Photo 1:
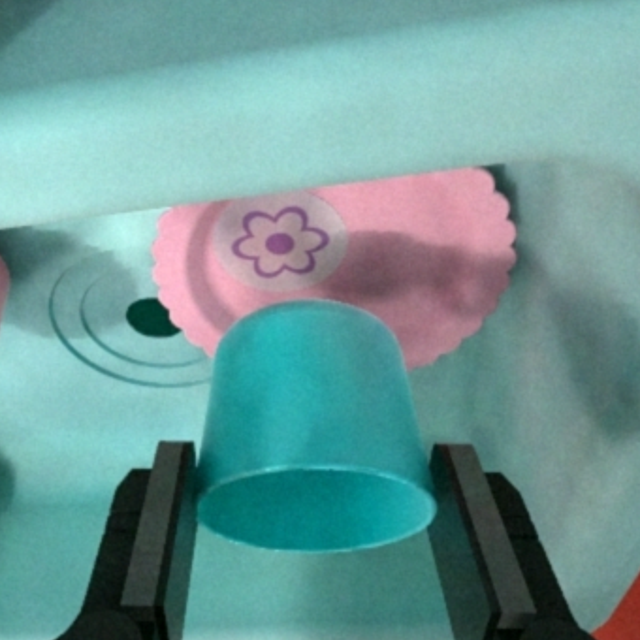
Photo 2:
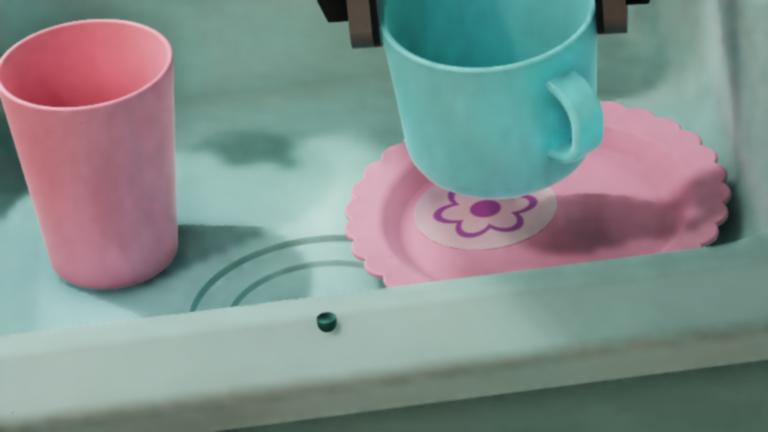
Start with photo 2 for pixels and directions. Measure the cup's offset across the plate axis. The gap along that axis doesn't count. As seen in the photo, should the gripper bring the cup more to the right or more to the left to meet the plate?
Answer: It should bring it more to the right.

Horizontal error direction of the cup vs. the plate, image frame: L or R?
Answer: L

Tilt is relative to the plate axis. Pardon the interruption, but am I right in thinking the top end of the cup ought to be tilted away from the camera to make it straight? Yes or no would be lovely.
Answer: Yes

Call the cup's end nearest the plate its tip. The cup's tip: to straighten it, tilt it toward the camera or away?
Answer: Toward, by 6°.

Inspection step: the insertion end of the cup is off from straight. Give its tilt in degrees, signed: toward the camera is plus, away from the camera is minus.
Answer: -6°

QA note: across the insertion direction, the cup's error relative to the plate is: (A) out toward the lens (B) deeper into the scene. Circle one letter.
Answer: A

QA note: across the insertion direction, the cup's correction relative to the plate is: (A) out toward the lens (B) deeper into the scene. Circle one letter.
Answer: B

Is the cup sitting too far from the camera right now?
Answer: No
